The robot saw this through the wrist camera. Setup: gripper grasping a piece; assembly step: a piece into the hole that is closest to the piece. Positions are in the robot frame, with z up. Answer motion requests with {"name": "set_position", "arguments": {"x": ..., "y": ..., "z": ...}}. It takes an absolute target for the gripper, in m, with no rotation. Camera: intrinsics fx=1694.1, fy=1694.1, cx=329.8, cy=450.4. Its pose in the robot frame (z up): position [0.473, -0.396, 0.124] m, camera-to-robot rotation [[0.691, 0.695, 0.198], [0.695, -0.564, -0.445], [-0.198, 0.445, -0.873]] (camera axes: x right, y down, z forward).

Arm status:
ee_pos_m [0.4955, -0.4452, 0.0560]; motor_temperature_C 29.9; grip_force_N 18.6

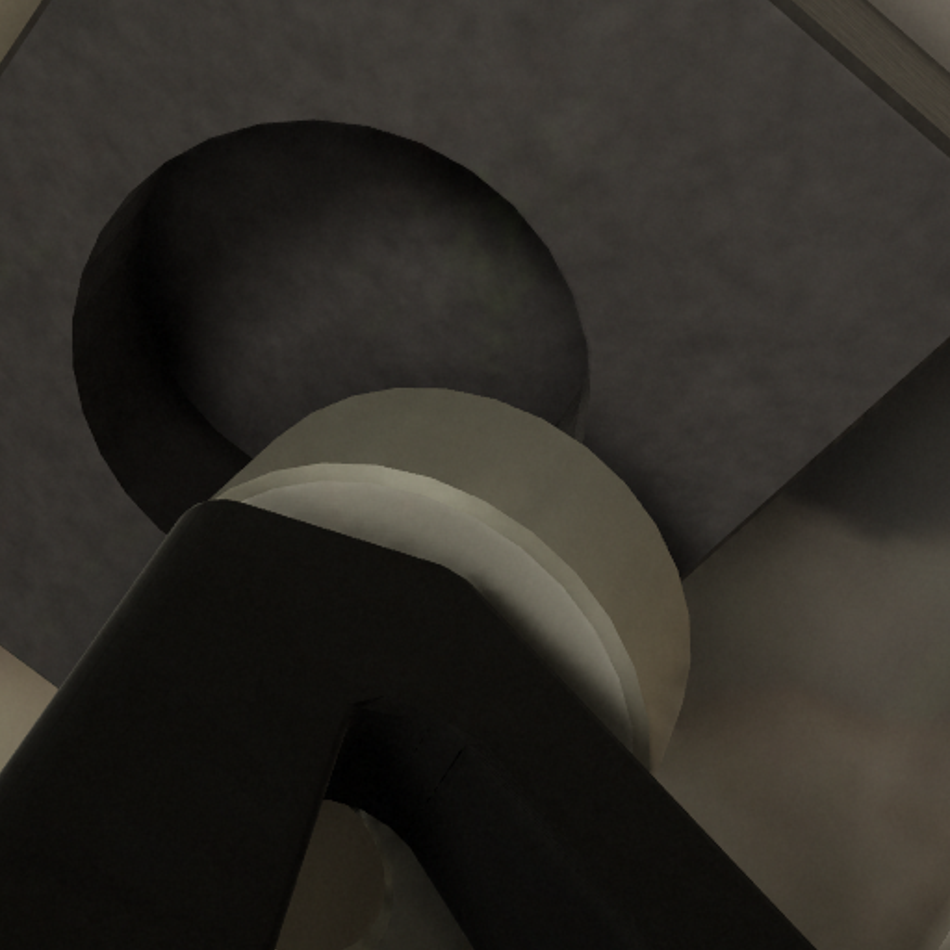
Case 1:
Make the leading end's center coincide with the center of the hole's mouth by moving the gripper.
{"name": "set_position", "arguments": {"x": 0.4820, "y": -0.4456, "z": 0.0434}}
